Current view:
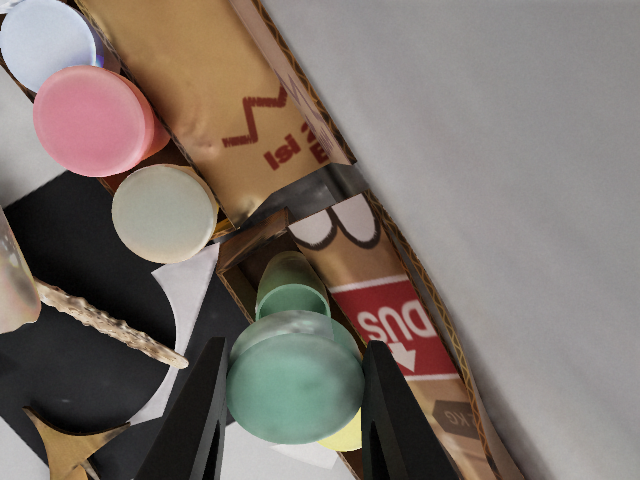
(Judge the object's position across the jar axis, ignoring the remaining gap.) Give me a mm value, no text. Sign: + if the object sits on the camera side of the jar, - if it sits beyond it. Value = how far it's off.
8

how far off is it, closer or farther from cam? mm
closer, 8 mm

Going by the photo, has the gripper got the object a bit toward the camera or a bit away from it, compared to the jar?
A bit toward the camera, 8 mm.

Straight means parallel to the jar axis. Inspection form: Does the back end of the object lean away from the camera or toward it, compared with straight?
The back end leans 7.9° away from the camera.

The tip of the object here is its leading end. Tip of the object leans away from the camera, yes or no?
No

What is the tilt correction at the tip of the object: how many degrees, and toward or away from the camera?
7.9° away from the camera
